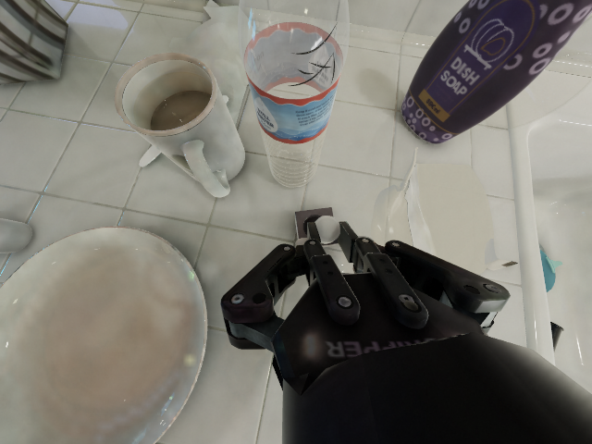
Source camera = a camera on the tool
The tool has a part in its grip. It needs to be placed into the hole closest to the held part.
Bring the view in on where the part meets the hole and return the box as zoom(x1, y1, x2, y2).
zoom(280, 170, 380, 270)
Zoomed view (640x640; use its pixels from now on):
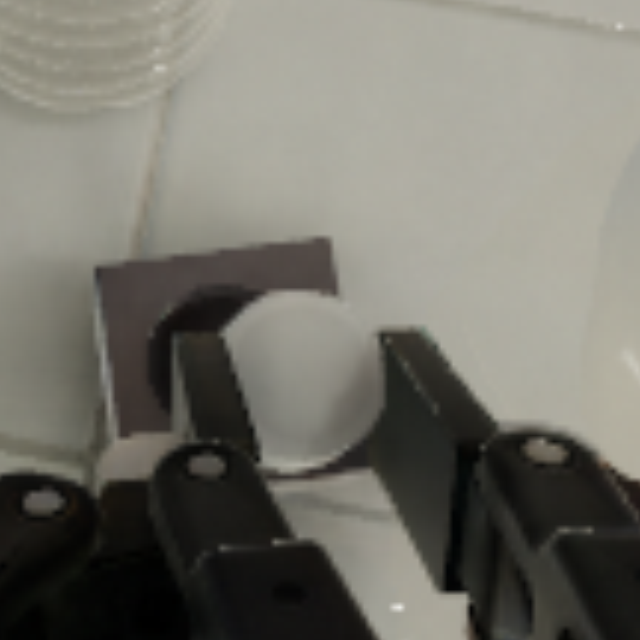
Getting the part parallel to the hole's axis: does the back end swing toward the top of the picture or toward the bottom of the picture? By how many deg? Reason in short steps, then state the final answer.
Lower end at [285, 387]
10 mm back along its center line: [298, 376]
If it were straight, that would be at [297, 375]
The difference has a component of 0.9 px toward the bottom of the picture
At about 6.78 px/mm, that's 0.9 / 6.78 = 0.1 mm
Its back end leans asin(0.1 / 10) = 1° that way, so its lower end points toward the top of the picture
Answer: up, 1°
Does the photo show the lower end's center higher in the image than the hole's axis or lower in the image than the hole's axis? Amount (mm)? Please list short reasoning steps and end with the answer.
Lower end at [285, 387], hole at [224, 360]
Gap along the axis ≈ 19.9 mm
Pushed straight in, it lands at [265, 407]
Its miss has a component of 46.5 px toward the bottom of the picture
Scale that way ≈ 5.75 px/mm
Offset = 46.5 / 5.75 = 8.1 mm
Answer: lower, 8.1 mm
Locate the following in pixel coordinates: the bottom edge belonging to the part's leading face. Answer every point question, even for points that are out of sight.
[288, 471]
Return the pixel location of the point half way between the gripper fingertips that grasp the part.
[291, 393]
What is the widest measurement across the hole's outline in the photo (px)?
158 px
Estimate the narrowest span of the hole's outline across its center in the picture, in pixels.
152 px
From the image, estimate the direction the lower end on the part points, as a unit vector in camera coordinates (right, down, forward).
[-0.03, 0.20, 0.98]
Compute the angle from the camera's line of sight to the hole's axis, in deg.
13°
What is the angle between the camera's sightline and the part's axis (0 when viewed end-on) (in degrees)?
14°
